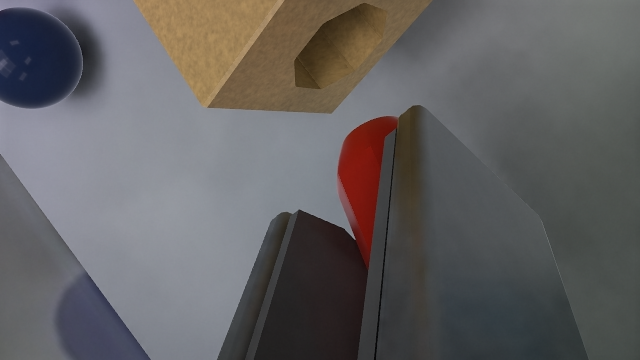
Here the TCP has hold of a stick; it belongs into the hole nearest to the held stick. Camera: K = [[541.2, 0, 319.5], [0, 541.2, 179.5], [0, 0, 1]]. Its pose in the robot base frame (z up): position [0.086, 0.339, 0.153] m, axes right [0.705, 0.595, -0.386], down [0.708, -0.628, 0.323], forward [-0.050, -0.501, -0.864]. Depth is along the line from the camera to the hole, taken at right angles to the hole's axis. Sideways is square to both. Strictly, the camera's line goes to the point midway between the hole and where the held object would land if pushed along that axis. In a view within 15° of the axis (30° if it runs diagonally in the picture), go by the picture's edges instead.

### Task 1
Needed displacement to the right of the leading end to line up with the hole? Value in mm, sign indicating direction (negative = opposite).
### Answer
+4.6

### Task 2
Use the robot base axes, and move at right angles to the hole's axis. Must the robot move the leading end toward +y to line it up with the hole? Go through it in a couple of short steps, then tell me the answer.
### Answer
Move to the right ≈ 4.6 mm, along [0.12, 0.92, -0.37]
Move away from the viewer ≈ -2.4 mm, along [0.29, -0.39, -0.87]
y: 4.6 × 0.92 + -2.4 × -0.39 = 5.2 mm
So: Yes

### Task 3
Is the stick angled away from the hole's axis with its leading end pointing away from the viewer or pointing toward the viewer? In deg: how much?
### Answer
10° away

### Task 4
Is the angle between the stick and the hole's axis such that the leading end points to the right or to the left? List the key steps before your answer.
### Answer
Leading end at (373, 135)
10 mm back along its center line: (396, 186)
If it were straight, that would be at (409, 182)
The difference has a component of 12.3 px to the left
At about 6.36 px/mm, that's 12.3 / 6.36 = 1.9 mm
Its back end leans asin(1.9 / 10) = 11° that way, so its leading end points to the right
So: Right

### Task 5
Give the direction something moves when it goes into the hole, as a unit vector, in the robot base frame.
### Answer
[-0.95, 0.00, -0.32]

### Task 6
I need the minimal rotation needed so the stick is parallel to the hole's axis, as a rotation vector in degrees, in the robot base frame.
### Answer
[-2, 13, 6]

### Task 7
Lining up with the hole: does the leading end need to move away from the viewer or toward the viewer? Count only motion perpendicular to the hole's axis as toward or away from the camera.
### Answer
Toward

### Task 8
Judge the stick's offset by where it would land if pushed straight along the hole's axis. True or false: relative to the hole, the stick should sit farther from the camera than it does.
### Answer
False

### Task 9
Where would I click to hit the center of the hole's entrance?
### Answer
(340, 49)

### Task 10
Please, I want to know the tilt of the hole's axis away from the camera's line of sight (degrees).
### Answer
62

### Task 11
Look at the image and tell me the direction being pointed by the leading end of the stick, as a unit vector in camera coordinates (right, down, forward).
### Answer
[-0.32, -0.84, 0.44]

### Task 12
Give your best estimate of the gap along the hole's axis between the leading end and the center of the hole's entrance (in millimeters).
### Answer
14.8
